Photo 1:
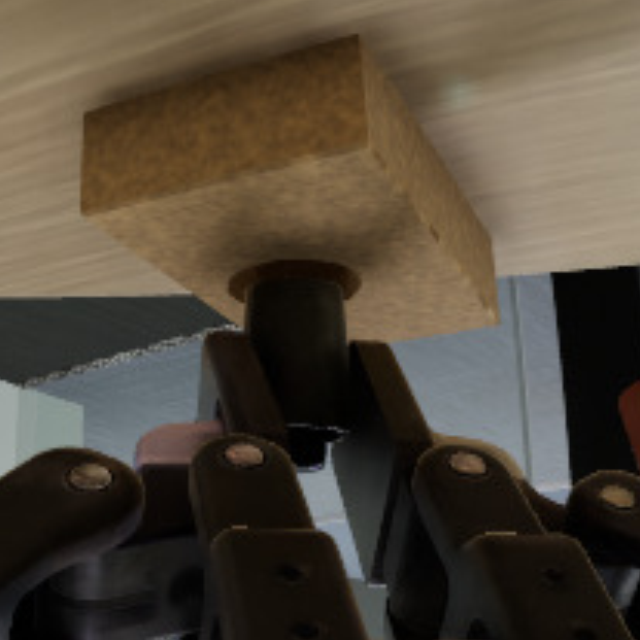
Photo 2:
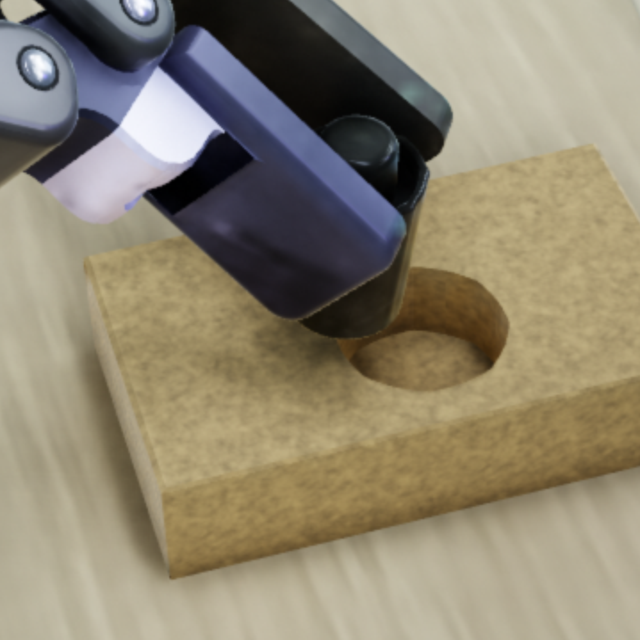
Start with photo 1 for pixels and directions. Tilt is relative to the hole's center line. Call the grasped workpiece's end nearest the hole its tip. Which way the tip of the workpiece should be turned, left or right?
It should be turned to the left.
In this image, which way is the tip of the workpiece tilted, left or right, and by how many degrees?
Right, 2 degrees
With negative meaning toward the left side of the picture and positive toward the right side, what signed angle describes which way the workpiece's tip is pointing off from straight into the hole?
+2°
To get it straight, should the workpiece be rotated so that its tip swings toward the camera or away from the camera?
Away from the camera
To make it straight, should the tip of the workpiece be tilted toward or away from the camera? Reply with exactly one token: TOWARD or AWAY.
AWAY
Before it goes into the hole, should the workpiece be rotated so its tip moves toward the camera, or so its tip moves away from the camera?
It should be rotated so its tip moves away from the camera.
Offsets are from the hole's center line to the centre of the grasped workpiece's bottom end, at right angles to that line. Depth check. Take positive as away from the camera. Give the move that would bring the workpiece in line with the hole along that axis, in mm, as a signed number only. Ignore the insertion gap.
+10.3
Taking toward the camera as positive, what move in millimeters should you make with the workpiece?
-10.3 mm
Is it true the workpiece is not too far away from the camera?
Yes
